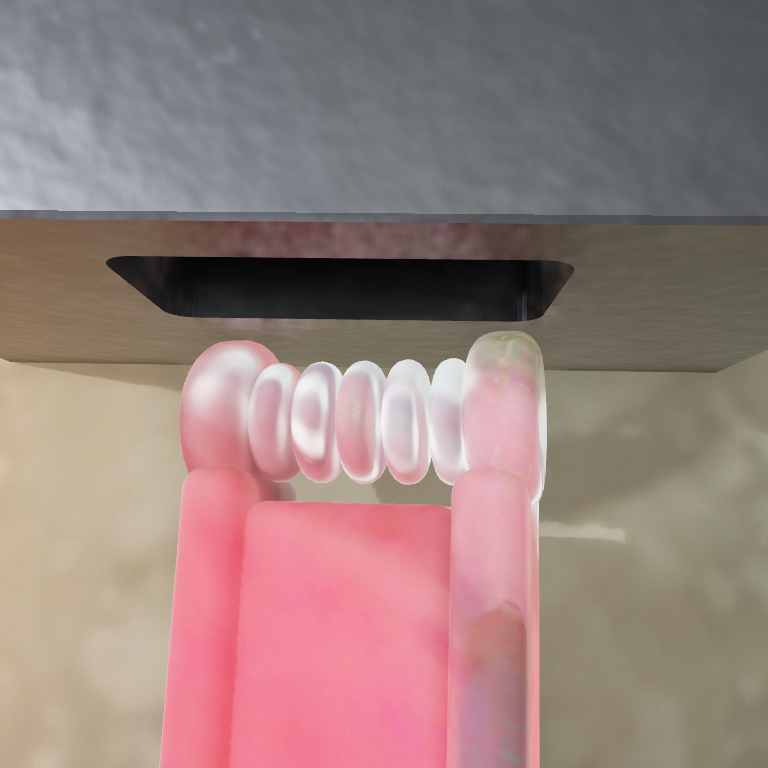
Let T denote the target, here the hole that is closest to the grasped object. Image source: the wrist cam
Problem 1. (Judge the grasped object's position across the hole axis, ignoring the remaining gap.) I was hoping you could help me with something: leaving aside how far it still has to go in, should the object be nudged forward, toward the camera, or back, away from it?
forward
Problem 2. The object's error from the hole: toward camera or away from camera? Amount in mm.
Away from camera, 14.4 mm.
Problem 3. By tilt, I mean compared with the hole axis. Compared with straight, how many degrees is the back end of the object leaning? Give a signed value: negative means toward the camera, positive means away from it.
-2°
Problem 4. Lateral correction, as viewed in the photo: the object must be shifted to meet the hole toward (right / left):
Left
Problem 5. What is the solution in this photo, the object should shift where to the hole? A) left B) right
A
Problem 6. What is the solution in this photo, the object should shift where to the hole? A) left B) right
A
